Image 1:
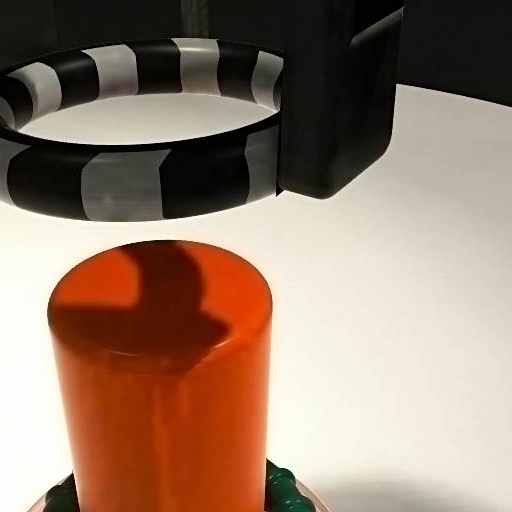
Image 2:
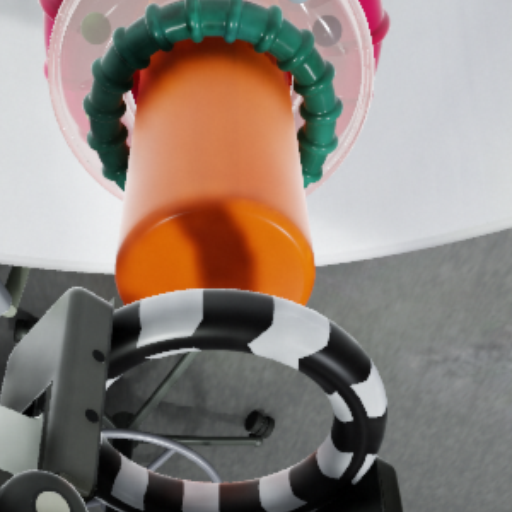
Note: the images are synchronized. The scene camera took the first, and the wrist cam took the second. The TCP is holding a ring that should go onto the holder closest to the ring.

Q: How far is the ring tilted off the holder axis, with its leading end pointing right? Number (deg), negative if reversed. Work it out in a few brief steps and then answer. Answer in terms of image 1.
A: Leading end at [149, 145]
10 mm back along its center line: [144, 84]
If it were straight, that would be at [145, 84]
The difference has a component of 0.7 px left
At about 6.56 px/mm, that's 0.7 / 6.56 = 0.1 mm
Its back end leans asin(0.1 / 10) = 1° that way, so its leading end points right
Answer: 1
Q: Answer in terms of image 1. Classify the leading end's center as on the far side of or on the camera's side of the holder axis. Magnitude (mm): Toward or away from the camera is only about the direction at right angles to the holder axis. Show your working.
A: Image 1: leading end at [149, 145], holder at [158, 287]
Image 2: leading end at [214, 401], holder at [214, 287]
Let g be the gap along the axis, d the offset away from image 1's camera, and s the offset to the right in image 1
s ≈ -0.2 mm
In image 1 it looks 22.5 mm out along the axis: 0.84 g + 0.54 d = 22.5
In image 2 it looks 20.5 mm out along the axis: 0.67 g - 0.74 d = 20.5
Solving: g = 28.2 mm, d = -2.2 mm
Answer: camera's side, 2.2 mm
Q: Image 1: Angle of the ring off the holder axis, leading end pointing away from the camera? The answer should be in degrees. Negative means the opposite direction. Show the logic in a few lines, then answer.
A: If it were straight, the ring would be seen about 67° from end-on
It's seen about 68° from end-on
Its back end leans 68 - 67 = 1° away from the camera, so its leading end points towards the camera
Answer: -1
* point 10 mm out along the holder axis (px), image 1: [155, 238]
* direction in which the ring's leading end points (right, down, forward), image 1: [0.04, 0.87, 0.49]
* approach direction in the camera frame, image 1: [0.03, 0.87, 0.50]
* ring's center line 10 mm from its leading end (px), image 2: [214, 444]
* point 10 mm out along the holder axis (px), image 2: [215, 322]
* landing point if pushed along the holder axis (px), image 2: [214, 295]
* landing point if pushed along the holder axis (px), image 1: [158, 294]
